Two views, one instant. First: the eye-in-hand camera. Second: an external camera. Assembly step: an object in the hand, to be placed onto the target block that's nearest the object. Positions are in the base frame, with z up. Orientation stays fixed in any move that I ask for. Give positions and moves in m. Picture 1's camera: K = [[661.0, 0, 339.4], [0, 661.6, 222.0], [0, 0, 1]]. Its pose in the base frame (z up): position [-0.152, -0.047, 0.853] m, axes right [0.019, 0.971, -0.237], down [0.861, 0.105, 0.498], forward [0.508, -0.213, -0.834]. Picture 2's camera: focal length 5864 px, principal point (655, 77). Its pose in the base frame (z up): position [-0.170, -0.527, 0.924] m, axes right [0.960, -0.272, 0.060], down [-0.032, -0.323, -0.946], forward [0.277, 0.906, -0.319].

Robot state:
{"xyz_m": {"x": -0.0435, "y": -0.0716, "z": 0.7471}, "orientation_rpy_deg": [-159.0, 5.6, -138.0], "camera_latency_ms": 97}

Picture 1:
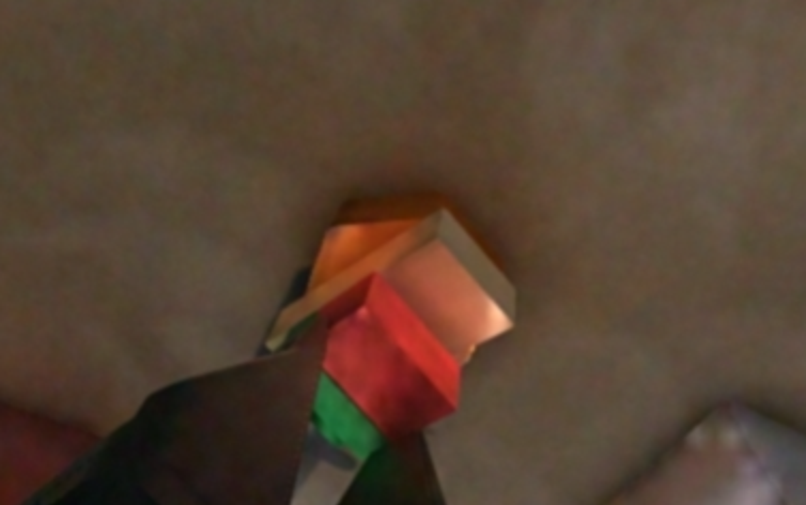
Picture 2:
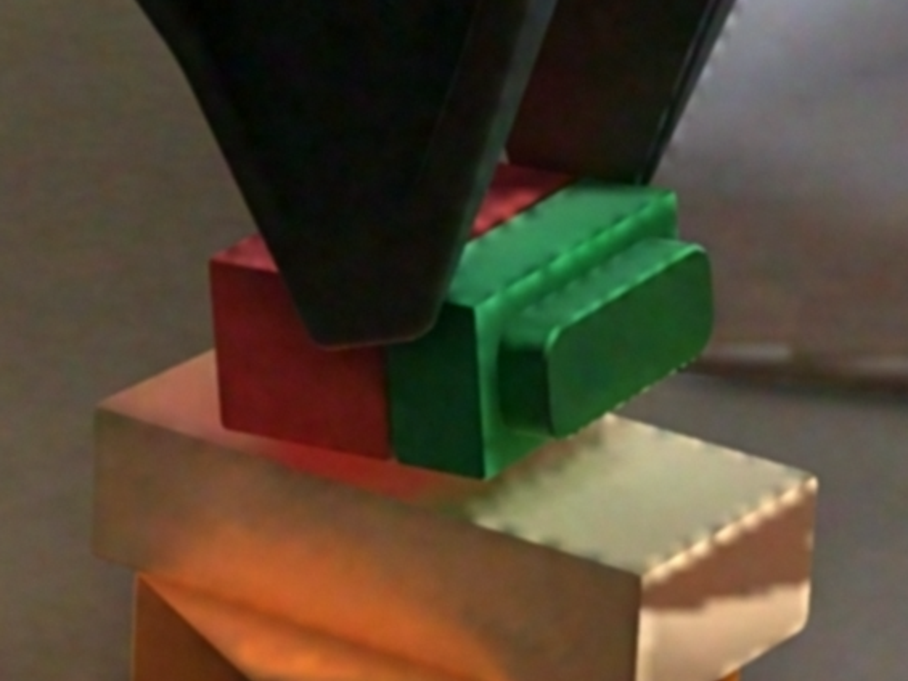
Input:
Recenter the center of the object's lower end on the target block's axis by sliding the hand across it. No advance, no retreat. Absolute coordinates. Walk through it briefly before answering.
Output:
Now at {"x": -0.0435, "y": -0.0716, "z": 0.7471}
Move by {"x": 0.0003, "y": 0.0008, "z": 0.0000}
x: -0.0435 + 0.0003 = -0.0432
y: -0.0716 + 0.0008 = -0.0708
z: 0.7471 + 0.0000 = 0.7471
So: {"x": -0.0432, "y": -0.0708, "z": 0.7471}
